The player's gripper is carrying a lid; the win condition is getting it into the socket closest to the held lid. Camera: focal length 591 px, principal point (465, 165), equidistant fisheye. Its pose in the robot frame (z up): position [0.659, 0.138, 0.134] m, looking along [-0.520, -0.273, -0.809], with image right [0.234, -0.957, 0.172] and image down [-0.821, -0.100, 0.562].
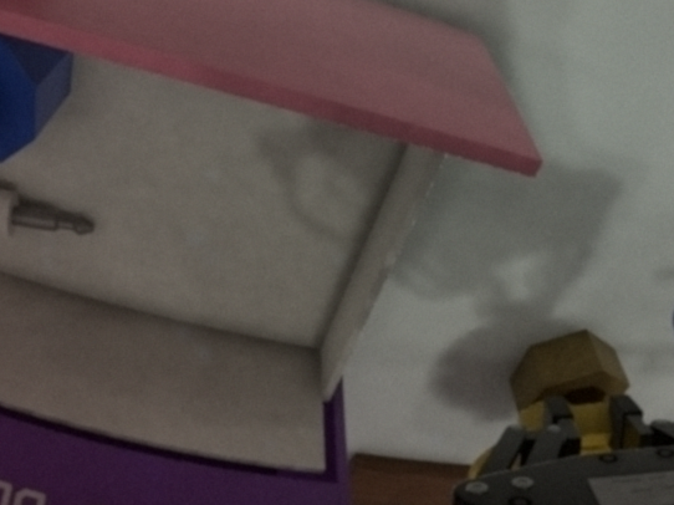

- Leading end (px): (546, 416)
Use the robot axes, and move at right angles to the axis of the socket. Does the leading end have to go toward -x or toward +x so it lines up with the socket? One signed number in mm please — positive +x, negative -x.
3.7
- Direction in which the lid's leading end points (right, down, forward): [-0.10, -0.54, 0.84]
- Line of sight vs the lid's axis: 59°
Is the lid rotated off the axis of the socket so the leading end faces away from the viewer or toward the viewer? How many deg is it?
Away, 3°
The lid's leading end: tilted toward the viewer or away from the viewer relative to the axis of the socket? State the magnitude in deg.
Away, 3°
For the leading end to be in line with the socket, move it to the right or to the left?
Right
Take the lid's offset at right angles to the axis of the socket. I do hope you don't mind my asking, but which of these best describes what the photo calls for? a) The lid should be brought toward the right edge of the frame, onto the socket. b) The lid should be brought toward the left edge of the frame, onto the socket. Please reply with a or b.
a
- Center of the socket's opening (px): (576, 404)
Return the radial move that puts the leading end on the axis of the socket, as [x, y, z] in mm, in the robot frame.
[3.7, -13.4, 0.0]
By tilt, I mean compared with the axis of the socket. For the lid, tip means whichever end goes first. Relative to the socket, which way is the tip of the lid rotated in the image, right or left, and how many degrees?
Right, 4 degrees
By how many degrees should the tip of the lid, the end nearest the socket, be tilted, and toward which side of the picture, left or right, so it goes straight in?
4° to the left
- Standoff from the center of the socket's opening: 2.9 mm
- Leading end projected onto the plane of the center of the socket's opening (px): (544, 410)
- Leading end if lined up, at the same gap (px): (578, 409)
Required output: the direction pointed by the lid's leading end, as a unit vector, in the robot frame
[-0.02, -0.08, -1.00]
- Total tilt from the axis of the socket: 5°
